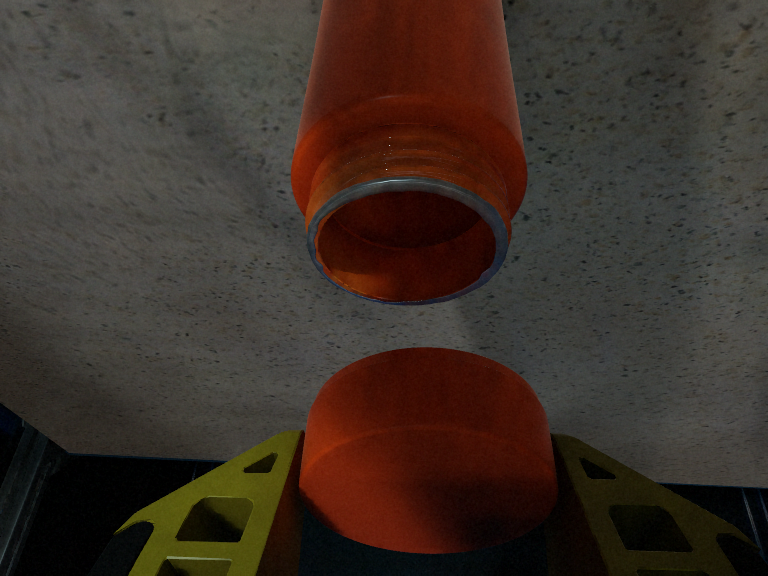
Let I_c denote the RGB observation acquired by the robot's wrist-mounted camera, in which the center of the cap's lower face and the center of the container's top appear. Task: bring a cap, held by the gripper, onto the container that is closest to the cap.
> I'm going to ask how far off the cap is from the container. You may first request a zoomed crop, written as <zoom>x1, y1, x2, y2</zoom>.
<zoom>140, 50, 610, 520</zoom>
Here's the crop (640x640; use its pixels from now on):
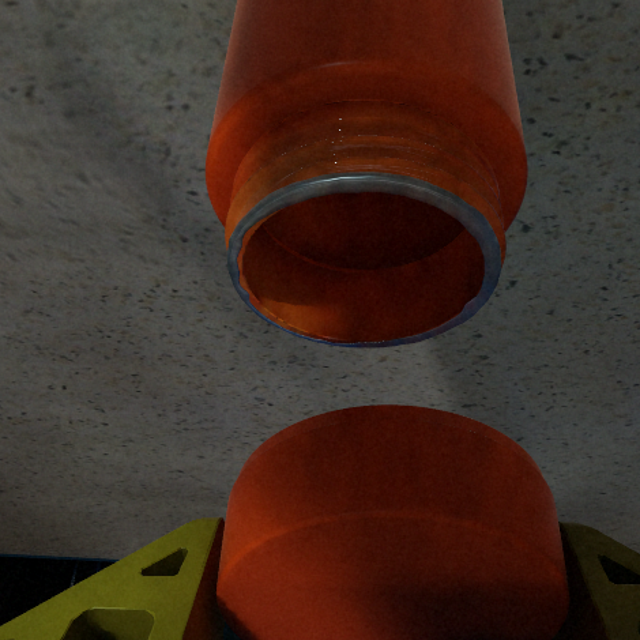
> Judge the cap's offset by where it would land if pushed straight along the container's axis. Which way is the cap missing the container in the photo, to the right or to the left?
It's missing it to the right.
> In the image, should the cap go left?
Yes
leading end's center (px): [389, 506]
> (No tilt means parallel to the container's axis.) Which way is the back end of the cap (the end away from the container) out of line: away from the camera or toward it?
Toward it
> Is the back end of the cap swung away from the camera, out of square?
No
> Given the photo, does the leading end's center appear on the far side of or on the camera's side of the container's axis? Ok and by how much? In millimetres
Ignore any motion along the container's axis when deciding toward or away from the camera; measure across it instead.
27.5 mm to the far side
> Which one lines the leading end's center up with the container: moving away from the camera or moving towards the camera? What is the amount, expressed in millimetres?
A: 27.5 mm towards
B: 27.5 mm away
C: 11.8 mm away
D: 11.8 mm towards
A
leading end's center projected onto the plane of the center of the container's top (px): [388, 370]
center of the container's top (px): [362, 277]
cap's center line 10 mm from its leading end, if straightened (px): [389, 569]
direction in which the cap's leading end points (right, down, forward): [0.05, -0.67, 0.74]
